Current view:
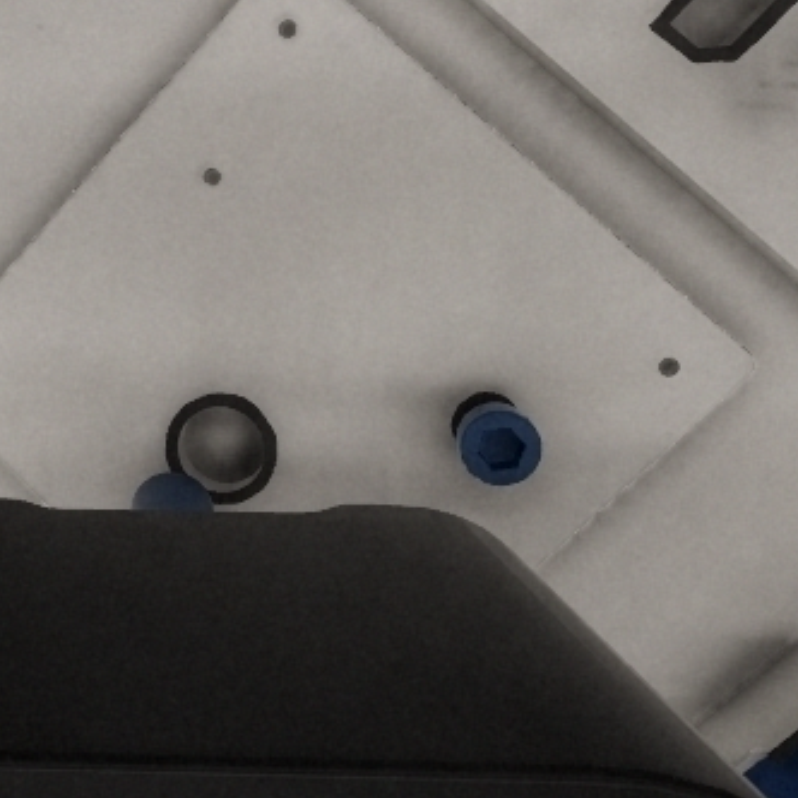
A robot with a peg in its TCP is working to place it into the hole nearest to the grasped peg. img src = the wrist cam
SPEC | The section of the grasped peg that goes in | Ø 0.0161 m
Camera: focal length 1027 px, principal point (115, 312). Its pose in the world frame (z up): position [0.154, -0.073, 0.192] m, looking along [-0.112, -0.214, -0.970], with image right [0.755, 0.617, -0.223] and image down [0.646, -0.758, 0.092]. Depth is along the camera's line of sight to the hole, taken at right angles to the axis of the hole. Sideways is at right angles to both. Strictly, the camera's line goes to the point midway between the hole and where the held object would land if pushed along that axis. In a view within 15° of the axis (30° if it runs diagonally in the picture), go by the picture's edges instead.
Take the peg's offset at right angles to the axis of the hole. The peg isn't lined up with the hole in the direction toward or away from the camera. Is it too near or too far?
Too far
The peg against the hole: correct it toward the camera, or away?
toward the camera
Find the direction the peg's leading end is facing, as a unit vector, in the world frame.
[-0.18, -0.04, -0.98]
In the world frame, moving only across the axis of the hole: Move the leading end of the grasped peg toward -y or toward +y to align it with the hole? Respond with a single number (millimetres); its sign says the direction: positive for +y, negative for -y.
+14.6
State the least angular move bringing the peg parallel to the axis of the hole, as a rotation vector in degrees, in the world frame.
[2, -10, 0]
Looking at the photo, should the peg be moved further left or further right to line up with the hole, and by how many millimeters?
Further right, 2.2 mm
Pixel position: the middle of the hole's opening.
(220, 450)
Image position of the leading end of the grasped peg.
(172, 510)
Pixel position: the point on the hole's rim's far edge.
(199, 487)
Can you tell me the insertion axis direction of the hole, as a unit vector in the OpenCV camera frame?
[0.22, -0.09, 0.97]
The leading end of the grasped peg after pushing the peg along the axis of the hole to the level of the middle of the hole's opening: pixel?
(175, 505)
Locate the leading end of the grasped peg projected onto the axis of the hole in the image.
(218, 454)
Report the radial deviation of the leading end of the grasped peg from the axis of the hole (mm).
14.6 mm
